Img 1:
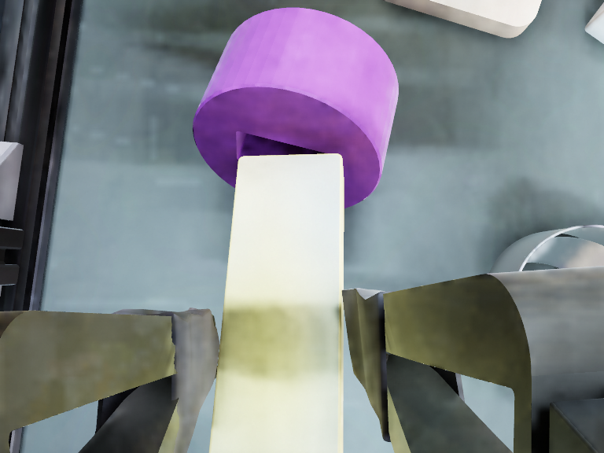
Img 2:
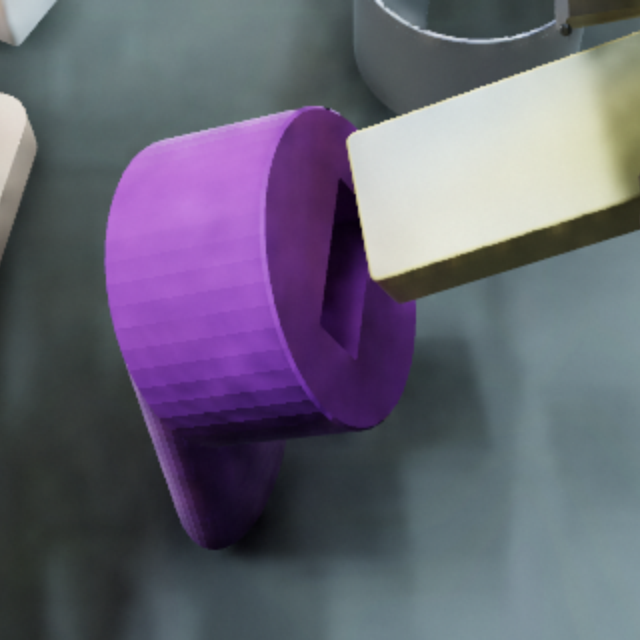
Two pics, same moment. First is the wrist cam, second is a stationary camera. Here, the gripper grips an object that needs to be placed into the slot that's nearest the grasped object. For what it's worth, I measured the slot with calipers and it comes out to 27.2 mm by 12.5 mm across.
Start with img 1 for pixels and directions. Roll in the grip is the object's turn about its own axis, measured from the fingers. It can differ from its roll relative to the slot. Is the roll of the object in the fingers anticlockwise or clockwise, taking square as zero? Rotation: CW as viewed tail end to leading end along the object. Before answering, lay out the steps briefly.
Across its leading end, its midline runs from (242, 167) to (343, 164)
Square in the fingers, that would run from (241, 164) to (343, 167)
So it's rolled about 5° anticlockwise
So: Anticlockwise

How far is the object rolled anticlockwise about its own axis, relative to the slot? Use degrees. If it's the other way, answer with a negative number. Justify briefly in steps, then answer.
Across its leading end, its midline runs from (242, 167) to (343, 164)
Matched to the slot, that would run from (241, 162) to (342, 169)
So it's rolled about 10° anticlockwise
So: +10

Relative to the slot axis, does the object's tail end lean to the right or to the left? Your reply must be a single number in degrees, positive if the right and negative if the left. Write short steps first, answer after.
Leading end at (292, 165)
50 mm back along its center line: (282, 365)
If it were straight, that would be at (232, 353)
The difference has a component of 51.3 px to the right
At about 4.76 px/mm, that's 51.3 / 4.76 = 10.8 mm
Its tail end leans asin(10.8 / 50) = 12° that way, so its leading end points to the left
So: +12

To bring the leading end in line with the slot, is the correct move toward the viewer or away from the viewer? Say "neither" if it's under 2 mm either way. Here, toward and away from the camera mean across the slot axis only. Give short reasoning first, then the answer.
Img 1: leading end at (292, 165), slot at (285, 157)
Img 2: leading end at (369, 221), slot at (348, 268)
Let g be the gap along the axis, d the offset away from img 1's camera, and s the offset to the right in img 1
s ≈ 2.4 mm
In img 1 it looks 1.3 mm out along the axis: 0.81 g + 0.59 d - 0.01 s = 1.3
In img 2 it looks -6.6 mm across the axis (down is positive): 0.66 d - 0.75 s = -6.6
Solving: g = 6.9 mm, d = -7.3 mm
So: Away

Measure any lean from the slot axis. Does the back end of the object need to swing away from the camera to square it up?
No

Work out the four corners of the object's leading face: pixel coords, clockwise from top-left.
(238, 155), (342, 152), (344, 175), (246, 178)

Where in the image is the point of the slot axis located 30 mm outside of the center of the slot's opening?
(253, 253)

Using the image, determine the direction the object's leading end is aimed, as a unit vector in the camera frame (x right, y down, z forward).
[0.04, -0.90, 0.44]

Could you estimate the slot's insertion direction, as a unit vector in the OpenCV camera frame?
[0.24, -0.83, 0.50]

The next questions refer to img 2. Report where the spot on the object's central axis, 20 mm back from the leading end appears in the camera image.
(492, 180)

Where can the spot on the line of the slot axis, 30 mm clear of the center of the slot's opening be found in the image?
(525, 238)

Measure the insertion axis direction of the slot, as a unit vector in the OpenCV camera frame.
[-0.89, 0.11, 0.45]

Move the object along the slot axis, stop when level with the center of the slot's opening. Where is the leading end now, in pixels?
(329, 228)

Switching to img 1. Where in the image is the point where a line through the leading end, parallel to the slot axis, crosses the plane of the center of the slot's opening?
(299, 144)

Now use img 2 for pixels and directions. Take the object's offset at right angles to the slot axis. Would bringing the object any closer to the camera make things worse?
Yes

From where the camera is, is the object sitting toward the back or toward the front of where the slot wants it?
front
